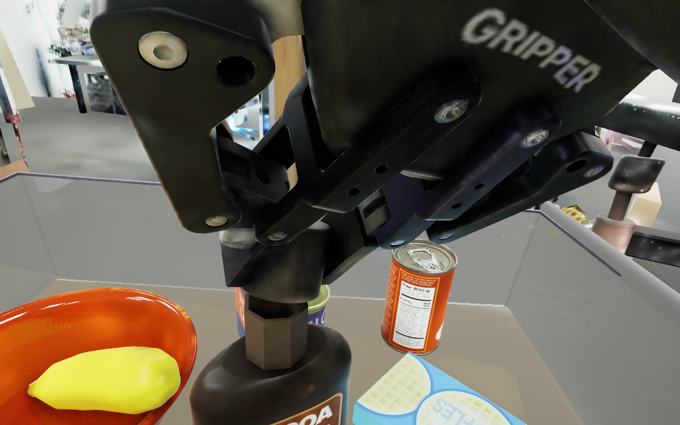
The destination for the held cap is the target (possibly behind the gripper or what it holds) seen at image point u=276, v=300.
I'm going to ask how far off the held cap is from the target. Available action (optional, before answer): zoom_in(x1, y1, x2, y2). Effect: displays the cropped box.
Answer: zoom_in(200, 230, 350, 380)
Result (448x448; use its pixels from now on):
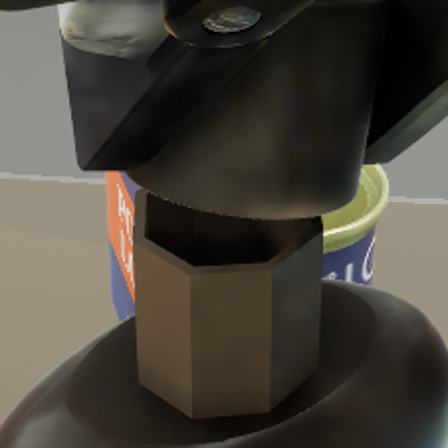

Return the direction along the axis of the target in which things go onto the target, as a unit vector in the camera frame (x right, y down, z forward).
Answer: [-0.06, 0.90, 0.42]

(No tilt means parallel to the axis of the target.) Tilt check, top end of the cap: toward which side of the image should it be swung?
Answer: Left

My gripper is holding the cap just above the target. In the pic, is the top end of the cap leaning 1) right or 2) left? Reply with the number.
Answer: 1

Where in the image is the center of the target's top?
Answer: (227, 209)

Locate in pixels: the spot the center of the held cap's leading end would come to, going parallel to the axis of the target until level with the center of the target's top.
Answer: (240, 206)

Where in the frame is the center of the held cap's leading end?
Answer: (240, 174)

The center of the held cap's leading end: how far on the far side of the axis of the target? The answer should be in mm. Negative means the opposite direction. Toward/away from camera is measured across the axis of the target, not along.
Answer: 0.7

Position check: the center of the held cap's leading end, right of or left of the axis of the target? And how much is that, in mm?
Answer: right, 1.6 mm

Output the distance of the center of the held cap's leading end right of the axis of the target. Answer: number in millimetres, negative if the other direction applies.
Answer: 1.6

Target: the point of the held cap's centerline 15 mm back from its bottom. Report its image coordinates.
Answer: (259, 60)

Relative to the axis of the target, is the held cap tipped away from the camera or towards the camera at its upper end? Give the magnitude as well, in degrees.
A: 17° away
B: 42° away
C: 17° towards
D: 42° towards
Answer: A

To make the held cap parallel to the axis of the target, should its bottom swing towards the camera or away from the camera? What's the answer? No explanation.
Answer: away

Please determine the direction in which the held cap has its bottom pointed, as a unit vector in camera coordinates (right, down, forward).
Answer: [-0.18, 0.98, 0.12]

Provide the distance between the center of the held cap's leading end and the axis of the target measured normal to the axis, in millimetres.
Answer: 1.8 mm
